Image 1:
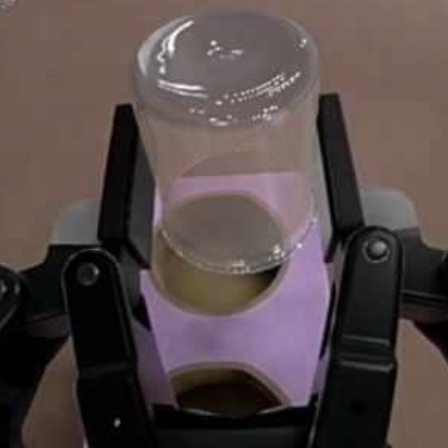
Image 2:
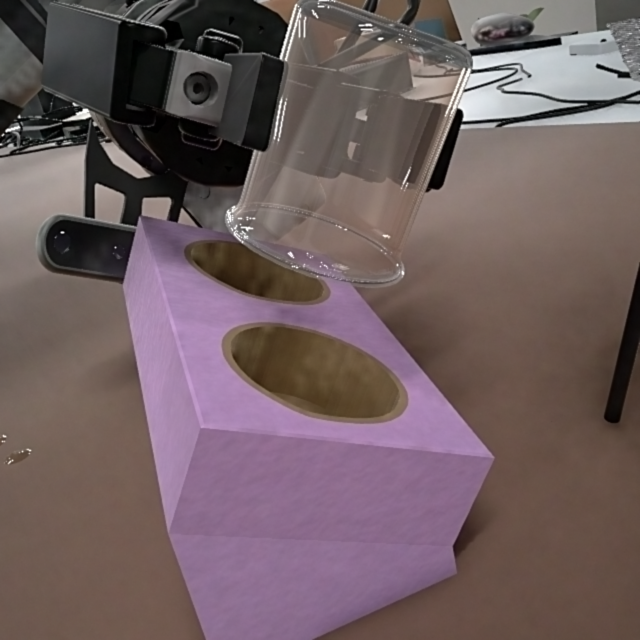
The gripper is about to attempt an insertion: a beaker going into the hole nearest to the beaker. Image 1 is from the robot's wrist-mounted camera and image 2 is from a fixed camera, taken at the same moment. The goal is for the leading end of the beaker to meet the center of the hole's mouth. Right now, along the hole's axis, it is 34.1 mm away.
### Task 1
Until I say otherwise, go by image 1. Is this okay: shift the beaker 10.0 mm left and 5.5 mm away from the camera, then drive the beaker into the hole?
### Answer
Yes. It's already straight, so go ahead.
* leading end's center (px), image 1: [239, 203]
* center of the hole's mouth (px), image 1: [217, 247]
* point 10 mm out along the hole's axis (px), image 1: [214, 234]
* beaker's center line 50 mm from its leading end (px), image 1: [224, 76]
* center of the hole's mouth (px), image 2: [315, 369]
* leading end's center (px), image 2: [314, 246]
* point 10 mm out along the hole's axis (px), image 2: [326, 338]
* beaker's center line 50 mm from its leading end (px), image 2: [377, 57]
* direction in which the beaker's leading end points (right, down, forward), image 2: [-0.31, 0.87, 0.39]
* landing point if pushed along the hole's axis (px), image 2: [277, 357]
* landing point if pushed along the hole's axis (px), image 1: [246, 254]
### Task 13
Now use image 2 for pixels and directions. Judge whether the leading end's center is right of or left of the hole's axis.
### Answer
left
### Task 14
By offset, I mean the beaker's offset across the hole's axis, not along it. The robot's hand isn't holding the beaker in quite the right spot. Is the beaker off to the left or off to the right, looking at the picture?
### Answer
It's off to the left.
